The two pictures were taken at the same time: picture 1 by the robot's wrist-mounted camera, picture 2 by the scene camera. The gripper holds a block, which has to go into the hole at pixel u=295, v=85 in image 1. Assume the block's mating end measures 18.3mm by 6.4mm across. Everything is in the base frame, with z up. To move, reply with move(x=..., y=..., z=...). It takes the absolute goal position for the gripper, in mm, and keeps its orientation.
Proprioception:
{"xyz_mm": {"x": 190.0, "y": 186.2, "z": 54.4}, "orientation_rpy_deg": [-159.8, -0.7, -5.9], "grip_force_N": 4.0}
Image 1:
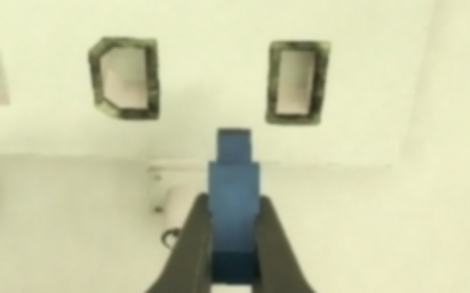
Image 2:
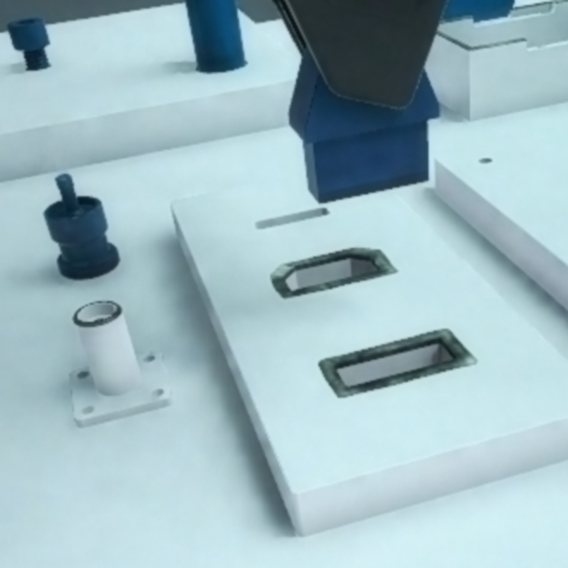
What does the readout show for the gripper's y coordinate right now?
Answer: 186.2
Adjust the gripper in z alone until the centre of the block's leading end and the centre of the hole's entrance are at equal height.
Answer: move(x=190.0, y=186.2, z=29.3)
